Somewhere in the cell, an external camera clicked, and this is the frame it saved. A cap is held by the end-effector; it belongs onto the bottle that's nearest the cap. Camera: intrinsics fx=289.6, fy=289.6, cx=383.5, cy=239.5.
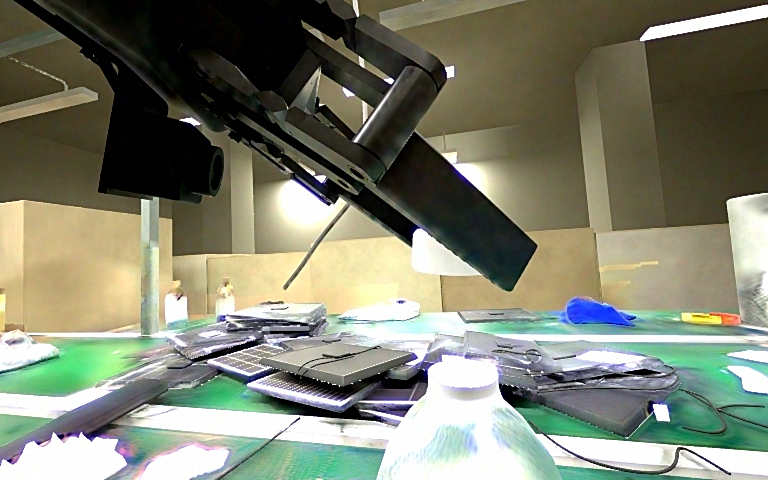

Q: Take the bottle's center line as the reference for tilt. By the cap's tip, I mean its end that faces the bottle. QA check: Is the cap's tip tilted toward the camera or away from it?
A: The tip is tilted 7° away from the camera.
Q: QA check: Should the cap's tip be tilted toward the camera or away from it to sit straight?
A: The tip should be tilted 7° toward the camera.
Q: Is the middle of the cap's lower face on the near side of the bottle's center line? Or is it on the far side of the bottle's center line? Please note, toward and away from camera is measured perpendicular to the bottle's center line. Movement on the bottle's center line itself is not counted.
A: near side
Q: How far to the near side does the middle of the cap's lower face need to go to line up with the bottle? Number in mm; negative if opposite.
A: -3.9
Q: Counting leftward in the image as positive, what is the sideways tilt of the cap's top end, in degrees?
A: -4°
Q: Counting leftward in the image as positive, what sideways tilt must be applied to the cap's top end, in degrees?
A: 4°
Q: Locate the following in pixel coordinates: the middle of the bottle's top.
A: (461,372)
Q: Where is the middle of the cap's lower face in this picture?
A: (452,268)
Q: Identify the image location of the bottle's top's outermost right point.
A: (498,373)
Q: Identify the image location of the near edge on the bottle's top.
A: (463,387)
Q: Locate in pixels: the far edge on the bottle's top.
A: (460,360)
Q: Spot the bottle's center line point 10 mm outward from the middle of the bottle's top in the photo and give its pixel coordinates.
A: (460,349)
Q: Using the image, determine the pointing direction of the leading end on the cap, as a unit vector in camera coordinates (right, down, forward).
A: [0.01, 1.00, 0.07]
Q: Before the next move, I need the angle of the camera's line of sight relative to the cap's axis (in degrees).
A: 80
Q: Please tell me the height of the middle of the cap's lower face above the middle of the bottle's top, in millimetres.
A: 46.4
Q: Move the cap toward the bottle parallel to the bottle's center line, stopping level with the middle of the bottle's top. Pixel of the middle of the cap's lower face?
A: (460,375)
